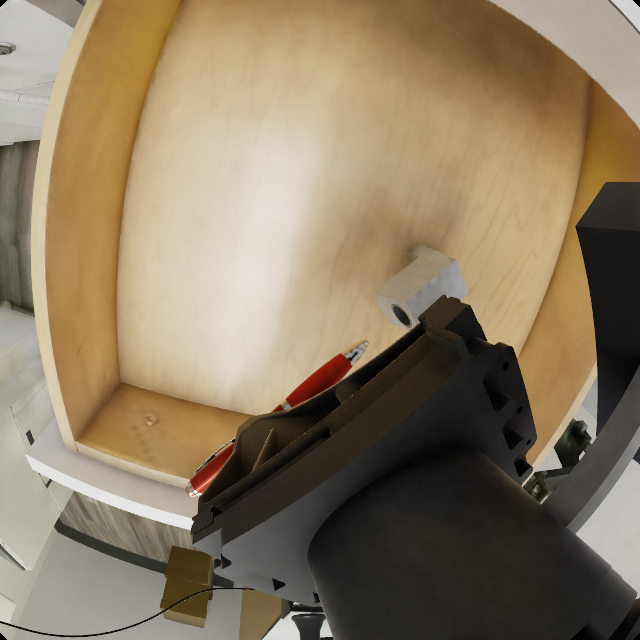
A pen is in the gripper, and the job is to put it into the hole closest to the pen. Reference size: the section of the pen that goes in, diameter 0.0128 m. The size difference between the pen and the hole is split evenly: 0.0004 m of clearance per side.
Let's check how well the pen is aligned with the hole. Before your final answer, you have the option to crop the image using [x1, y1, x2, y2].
[300, 280, 430, 410]
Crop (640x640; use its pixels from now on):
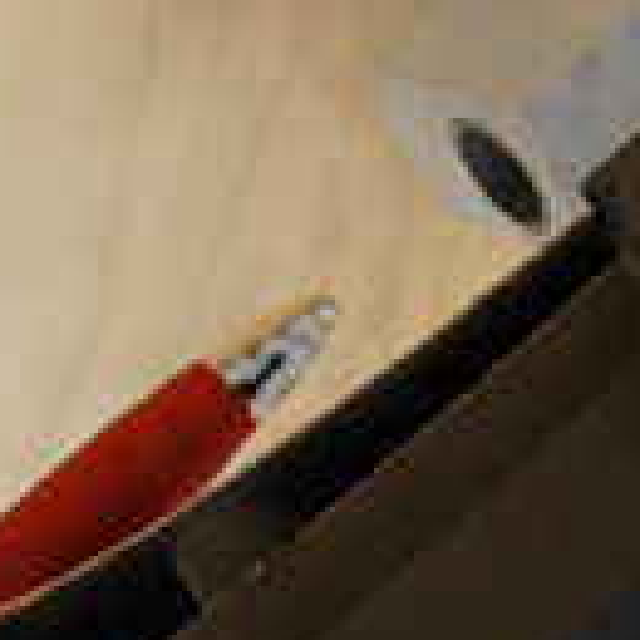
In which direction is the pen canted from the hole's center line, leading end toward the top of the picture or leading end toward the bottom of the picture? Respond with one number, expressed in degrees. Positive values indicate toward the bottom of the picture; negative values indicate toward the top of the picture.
-3
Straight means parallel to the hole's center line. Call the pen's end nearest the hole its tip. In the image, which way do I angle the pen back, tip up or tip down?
Tip down
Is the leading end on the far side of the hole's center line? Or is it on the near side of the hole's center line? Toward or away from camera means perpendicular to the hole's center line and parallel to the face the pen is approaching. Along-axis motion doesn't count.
far side
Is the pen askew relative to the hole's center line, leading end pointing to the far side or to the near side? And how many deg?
near side, 1°
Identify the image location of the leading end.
[330, 300]
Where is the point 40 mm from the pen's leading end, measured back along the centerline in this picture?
[56, 544]
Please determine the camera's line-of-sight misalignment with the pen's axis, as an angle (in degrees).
78°
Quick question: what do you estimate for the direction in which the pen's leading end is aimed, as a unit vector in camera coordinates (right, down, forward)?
[0.75, -0.65, 0.14]
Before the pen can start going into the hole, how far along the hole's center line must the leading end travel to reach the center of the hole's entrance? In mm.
23 mm
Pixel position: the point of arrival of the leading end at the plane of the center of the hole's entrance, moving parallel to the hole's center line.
[483, 173]
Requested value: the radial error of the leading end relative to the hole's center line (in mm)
4 mm
